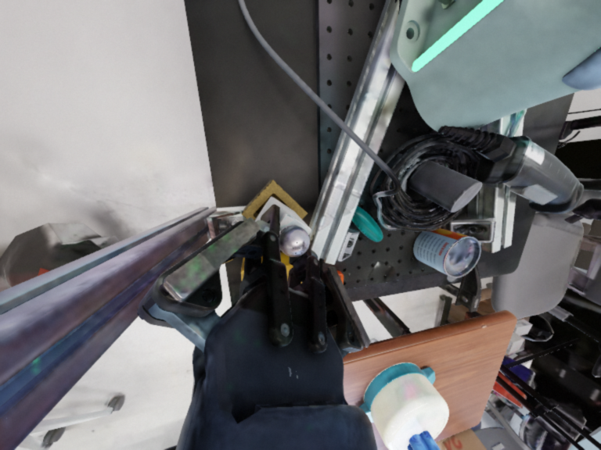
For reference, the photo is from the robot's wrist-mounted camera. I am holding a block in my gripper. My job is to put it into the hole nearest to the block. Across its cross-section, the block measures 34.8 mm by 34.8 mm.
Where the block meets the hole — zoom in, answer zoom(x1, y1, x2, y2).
zoom(230, 170, 330, 270)
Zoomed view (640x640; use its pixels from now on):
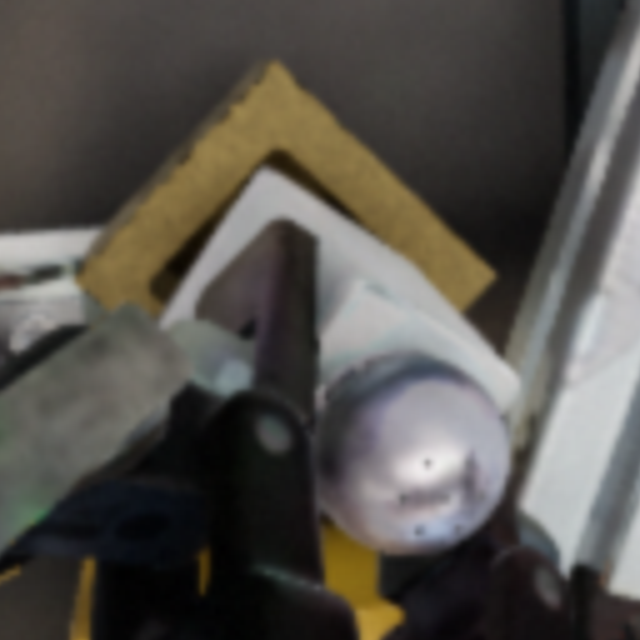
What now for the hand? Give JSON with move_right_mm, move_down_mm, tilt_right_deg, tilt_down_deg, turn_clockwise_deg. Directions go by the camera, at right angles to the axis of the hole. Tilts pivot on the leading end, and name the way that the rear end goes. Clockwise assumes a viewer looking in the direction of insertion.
{"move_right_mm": 0.3, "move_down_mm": -1.0, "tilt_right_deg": -8, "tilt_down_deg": -5, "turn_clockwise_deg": 8}
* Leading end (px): (286, 296)
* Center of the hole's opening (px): (284, 280)
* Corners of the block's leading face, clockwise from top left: (263, 160), (417, 267), (308, 420), (146, 328)
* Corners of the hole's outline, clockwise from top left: (278, 142), (418, 274), (289, 410), (142, 287)
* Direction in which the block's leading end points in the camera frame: [-0.35, -0.33, 0.87]
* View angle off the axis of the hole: 12 deg
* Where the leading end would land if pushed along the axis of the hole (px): (282, 286)
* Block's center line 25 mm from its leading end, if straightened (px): (299, 331)
